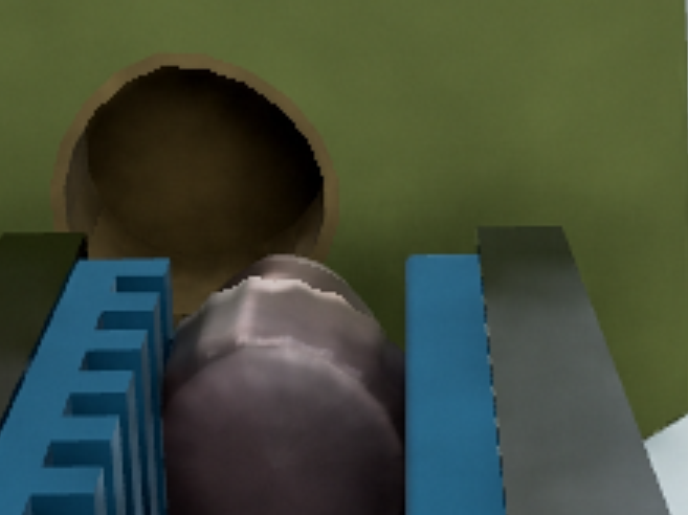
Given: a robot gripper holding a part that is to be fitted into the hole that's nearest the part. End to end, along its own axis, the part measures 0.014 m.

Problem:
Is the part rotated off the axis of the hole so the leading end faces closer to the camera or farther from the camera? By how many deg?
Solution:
0°
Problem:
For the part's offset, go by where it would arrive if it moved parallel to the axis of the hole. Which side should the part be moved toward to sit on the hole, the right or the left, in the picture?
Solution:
left
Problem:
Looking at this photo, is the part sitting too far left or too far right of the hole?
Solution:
It's sitting too far right.
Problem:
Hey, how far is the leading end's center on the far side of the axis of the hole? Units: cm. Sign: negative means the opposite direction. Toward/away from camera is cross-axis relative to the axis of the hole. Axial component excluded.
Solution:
0.30
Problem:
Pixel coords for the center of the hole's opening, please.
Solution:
(192, 194)
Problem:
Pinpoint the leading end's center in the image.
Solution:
(290, 326)
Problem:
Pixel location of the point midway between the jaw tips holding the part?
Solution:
(285, 420)
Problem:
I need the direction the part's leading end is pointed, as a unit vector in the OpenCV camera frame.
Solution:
[0.03, -0.39, 0.92]
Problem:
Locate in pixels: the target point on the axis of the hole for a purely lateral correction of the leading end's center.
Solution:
(179, 247)
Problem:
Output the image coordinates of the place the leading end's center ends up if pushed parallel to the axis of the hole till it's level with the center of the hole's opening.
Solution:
(295, 269)
